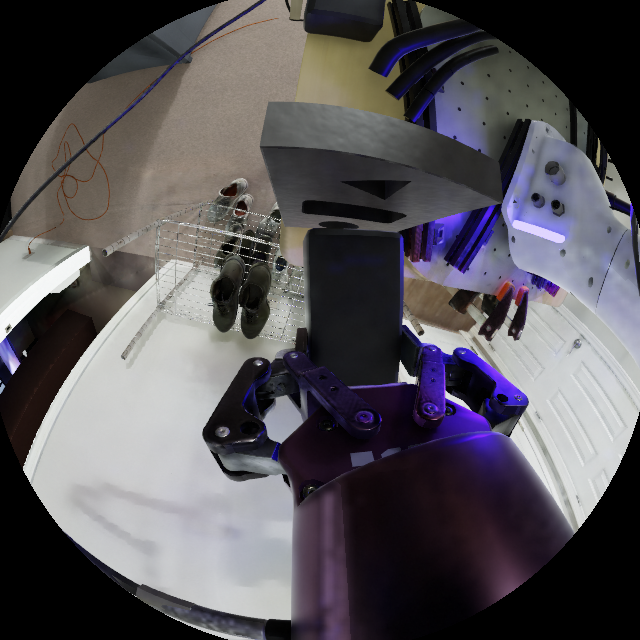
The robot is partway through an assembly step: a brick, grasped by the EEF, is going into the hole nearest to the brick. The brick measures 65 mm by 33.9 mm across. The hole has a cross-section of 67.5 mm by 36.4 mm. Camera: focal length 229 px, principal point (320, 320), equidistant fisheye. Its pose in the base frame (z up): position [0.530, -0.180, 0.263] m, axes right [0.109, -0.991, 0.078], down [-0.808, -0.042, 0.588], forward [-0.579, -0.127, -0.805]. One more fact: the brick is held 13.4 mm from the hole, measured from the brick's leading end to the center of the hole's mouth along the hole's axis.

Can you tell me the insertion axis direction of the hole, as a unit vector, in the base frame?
[0.92, 0.00, -0.39]
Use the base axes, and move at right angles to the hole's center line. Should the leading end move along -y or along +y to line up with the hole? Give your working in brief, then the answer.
Move right ≈ -0.4 mm, along [0.09, -0.97, 0.22]
Move to the far side ≈ -3.3 mm, along [-0.38, -0.24, -0.89]
y: -0.4 × -0.97 + -3.3 × -0.24 = 1.2 mm
=> +y
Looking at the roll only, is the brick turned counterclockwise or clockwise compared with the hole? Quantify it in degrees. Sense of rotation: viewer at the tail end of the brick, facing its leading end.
Clockwise, 3 deg
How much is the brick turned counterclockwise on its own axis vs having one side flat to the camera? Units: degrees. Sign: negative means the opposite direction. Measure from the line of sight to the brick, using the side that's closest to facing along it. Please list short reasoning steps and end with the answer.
Across its leading end, its midline runs from (306, 231) to (392, 234)
Square to the camera, that would run from (306, 233) to (396, 232)
So it's rolled about 17° clockwise
=> -17
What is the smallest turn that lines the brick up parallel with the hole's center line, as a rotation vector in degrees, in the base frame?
[-2, -2, -5]
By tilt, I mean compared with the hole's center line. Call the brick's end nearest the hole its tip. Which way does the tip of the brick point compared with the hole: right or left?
Left
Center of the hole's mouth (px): (352, 212)
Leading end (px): (351, 232)
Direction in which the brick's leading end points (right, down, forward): [-0.02, -0.98, -0.20]
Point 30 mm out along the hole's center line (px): (349, 255)
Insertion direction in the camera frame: [0.07, -0.97, -0.22]
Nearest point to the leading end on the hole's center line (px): (351, 231)
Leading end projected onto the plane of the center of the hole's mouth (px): (352, 213)
